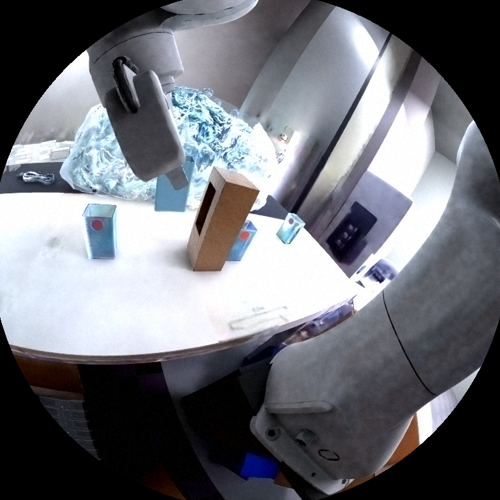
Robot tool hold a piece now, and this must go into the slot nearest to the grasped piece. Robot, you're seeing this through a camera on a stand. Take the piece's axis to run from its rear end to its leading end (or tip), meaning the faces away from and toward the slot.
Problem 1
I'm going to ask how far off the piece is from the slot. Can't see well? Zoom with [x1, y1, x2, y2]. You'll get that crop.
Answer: [110, 100, 270, 260]
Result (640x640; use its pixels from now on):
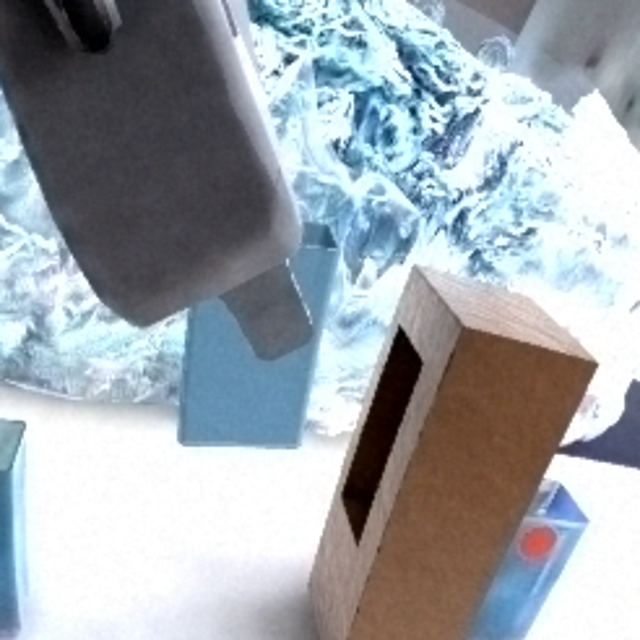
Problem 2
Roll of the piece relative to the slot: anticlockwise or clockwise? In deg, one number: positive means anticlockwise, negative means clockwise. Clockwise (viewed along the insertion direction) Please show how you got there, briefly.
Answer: Across its leading end, its midline runs from (297, 427) to (337, 236)
Matched to the slot, that would run from (298, 428) to (336, 236)
So it's rolled about 1° clockwise
So: -1
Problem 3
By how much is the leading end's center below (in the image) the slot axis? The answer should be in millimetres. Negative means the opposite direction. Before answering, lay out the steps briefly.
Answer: Leading end at (314, 337), slot at (376, 437)
Gap along the axis ≈ 24.7 mm
Pushed straight in, it lands at (385, 350)
Its miss has a component of 87.0 px toward the top of the picture
Scale that way ≈ 3.05 px/mm
Offset = 87.0 / 3.05 = 28.5 mm
So: -28.5
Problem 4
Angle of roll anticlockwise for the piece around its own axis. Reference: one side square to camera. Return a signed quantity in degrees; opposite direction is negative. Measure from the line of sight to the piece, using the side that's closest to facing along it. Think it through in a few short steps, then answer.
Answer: Across its leading end, its midline runs from (297, 427) to (337, 236)
Square to the camera, that would run from (303, 441) to (330, 233)
So it's rolled about 23° clockwise
So: -23
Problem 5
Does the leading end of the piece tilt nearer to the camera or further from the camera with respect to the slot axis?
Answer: Nearer
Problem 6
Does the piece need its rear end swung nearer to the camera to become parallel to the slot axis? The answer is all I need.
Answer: Yes
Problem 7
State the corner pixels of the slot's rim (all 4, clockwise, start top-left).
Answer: (399, 322), (424, 363), (357, 549), (340, 496)
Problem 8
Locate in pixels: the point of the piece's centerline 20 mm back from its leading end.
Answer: (253, 332)
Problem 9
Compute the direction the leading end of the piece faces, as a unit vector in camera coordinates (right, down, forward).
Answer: [0.86, -0.02, 0.51]
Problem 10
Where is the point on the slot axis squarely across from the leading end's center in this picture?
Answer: (303, 427)
